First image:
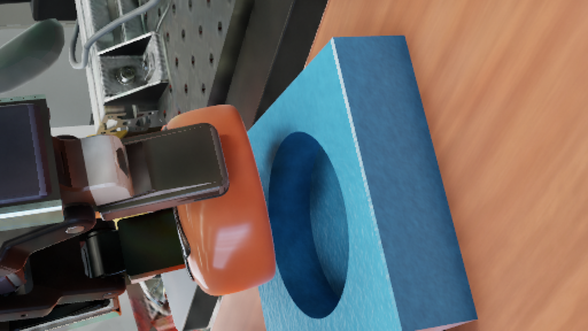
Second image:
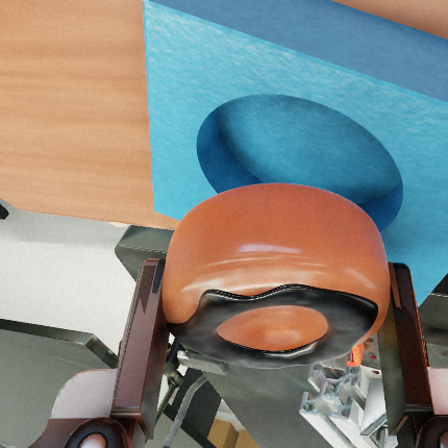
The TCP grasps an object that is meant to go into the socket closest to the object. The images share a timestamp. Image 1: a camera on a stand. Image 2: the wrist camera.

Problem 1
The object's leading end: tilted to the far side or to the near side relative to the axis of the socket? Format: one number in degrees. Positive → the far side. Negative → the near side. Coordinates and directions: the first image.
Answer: -16

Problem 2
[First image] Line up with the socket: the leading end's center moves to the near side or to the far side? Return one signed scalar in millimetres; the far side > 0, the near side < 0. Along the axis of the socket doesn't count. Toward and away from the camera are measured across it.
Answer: -5

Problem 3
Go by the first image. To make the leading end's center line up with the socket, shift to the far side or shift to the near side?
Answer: Near side

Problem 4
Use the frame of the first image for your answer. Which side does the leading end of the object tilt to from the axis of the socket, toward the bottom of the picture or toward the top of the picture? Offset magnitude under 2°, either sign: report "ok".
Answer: Up
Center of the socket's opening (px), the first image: (304, 224)
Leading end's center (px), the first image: (254, 191)
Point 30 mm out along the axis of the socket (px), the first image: (218, 235)
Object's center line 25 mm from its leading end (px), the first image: (179, 209)
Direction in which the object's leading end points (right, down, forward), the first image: [0.96, -0.23, 0.14]
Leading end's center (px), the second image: (277, 245)
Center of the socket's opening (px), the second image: (295, 178)
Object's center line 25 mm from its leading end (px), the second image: (276, 329)
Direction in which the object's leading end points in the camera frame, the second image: [-0.03, -0.72, 0.70]
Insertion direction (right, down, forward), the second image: [0.27, -0.69, 0.67]
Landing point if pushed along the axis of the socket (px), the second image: (292, 206)
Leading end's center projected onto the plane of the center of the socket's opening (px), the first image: (294, 186)

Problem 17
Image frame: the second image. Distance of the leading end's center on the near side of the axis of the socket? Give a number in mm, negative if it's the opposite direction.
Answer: -13
